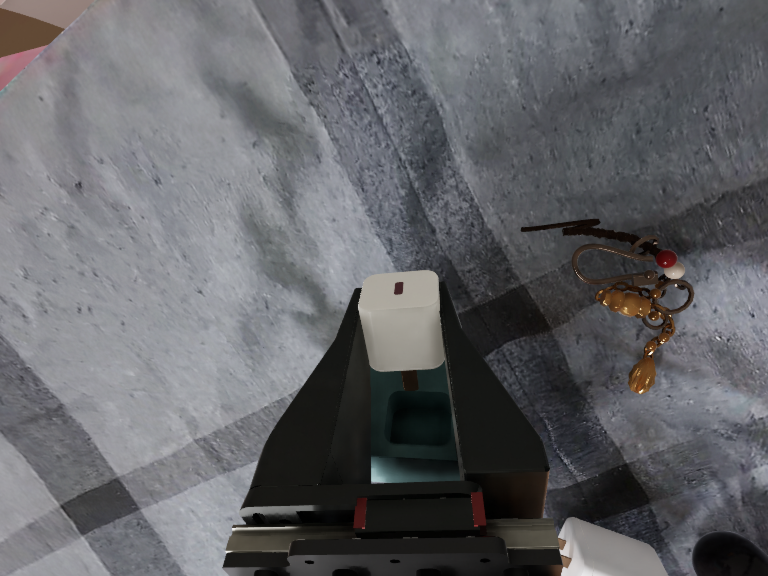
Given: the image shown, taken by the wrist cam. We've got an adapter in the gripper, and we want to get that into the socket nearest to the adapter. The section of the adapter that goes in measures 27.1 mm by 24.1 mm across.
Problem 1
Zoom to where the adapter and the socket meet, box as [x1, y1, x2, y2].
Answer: [290, 260, 530, 500]
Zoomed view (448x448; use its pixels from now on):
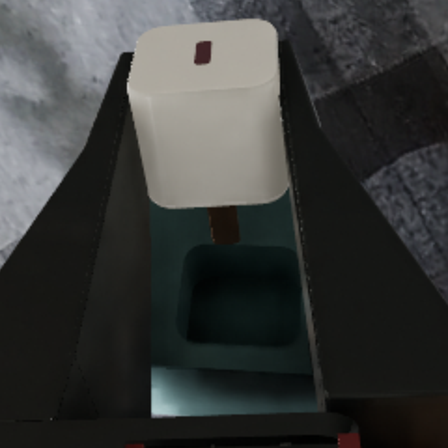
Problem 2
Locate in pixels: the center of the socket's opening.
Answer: [239, 292]
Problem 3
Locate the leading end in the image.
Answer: [227, 222]
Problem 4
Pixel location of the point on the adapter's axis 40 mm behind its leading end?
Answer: [206, 73]
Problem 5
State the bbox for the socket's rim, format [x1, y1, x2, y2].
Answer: [173, 243, 302, 348]
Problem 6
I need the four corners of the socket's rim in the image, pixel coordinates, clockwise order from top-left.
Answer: [185, 243], [302, 247], [300, 348], [173, 341]
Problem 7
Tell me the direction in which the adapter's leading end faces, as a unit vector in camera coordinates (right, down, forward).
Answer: [0.14, 0.85, 0.51]
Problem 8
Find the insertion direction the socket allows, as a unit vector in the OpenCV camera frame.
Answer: [0.14, 0.70, 0.70]
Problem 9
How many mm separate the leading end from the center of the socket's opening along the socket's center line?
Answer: 17 mm
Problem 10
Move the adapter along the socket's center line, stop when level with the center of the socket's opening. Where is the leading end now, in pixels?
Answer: [234, 262]
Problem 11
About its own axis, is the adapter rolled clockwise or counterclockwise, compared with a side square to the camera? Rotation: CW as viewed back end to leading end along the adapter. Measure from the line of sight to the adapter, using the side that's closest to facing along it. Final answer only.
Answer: Clockwise
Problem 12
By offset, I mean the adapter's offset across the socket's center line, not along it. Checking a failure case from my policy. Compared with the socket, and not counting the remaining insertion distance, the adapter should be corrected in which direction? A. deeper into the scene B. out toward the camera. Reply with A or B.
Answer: B
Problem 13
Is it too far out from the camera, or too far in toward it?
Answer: Too far out from the camera, 8 mm.
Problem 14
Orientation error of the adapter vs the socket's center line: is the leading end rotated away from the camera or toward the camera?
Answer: Toward
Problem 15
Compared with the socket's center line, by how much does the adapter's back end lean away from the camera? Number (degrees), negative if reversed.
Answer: +14
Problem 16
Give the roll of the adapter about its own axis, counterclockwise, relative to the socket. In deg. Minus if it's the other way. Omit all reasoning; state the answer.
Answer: +4
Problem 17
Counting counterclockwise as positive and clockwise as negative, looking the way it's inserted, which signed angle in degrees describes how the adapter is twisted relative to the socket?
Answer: 4°
